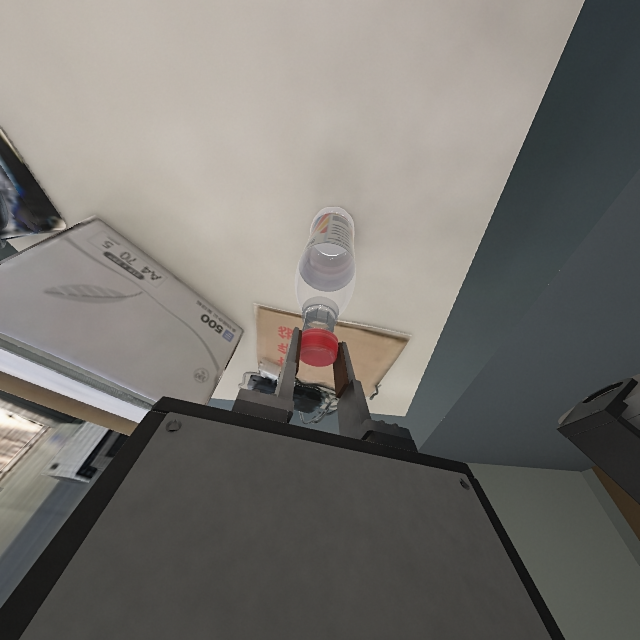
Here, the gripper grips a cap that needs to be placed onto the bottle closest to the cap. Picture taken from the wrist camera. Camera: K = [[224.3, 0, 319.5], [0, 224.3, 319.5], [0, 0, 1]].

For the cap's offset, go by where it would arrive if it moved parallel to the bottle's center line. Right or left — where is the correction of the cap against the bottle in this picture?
Left
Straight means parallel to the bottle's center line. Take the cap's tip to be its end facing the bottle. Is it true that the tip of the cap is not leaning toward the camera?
No
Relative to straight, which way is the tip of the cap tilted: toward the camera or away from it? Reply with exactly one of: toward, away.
toward
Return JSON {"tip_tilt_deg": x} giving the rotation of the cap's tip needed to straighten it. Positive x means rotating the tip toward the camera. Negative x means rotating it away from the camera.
{"tip_tilt_deg": -7}
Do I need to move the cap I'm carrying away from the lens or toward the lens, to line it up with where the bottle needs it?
I need to move it toward the lens.
